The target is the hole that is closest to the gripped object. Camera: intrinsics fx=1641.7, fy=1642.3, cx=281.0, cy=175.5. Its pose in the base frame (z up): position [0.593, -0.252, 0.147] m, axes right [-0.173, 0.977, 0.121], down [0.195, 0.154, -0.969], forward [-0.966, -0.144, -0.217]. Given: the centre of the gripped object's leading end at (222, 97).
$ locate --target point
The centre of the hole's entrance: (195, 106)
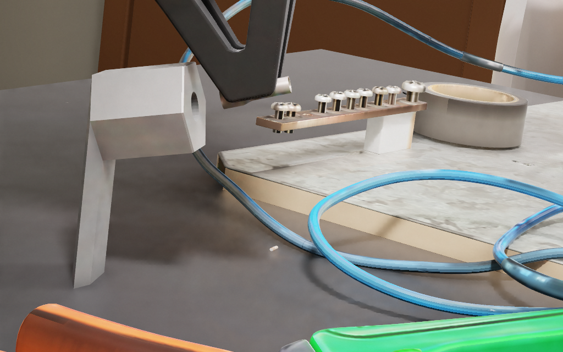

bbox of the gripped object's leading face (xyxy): [219, 86, 225, 109]
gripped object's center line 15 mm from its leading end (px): (271, 88)
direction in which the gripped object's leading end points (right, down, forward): [-0.97, 0.18, 0.15]
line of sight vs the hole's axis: 76°
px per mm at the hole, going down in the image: 3.4
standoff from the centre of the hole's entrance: 8.6 mm
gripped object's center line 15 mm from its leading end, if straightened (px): (271, 93)
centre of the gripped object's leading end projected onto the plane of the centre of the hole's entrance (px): (194, 100)
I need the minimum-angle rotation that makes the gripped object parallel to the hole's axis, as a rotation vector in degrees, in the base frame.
[-5, 1, -4]
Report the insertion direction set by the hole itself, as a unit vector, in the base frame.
[0.00, -0.97, -0.24]
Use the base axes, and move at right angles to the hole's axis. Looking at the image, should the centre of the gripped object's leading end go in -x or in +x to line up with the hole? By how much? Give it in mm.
0.0 mm
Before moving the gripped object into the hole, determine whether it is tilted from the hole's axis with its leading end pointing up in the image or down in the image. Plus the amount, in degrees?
6° down
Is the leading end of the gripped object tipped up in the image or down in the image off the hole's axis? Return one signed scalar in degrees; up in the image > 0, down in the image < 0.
-6
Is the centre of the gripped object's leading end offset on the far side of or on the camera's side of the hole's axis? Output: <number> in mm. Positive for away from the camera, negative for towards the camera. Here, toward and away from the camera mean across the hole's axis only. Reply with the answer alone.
-0.2
